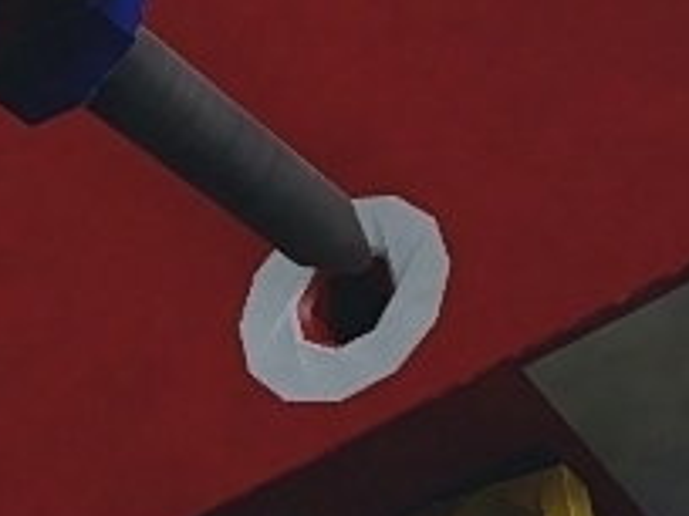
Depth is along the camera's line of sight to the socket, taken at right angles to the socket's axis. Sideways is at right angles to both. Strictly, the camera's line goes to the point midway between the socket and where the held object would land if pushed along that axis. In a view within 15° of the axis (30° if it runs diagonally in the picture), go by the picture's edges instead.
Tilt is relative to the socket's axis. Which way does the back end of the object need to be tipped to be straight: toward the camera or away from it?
The back end needs to be tipped toward the camera.
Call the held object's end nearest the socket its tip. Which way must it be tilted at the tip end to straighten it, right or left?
left
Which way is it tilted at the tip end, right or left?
right
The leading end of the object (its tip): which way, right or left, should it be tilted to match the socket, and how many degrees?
Left, 7.0°
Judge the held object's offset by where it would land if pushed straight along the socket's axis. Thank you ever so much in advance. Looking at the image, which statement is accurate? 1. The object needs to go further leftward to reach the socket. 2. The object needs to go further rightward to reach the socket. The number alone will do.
1
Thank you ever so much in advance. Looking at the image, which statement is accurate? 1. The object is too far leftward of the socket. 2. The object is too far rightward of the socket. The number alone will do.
2
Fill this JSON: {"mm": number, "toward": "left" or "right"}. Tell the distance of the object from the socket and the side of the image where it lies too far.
{"mm": 3.1, "toward": "right"}
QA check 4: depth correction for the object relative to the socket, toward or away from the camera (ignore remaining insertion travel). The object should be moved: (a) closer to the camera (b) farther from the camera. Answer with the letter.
b
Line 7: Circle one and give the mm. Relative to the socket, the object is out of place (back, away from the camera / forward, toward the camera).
Forward, toward the camera, 11.6 mm
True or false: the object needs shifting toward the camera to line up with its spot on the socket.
False
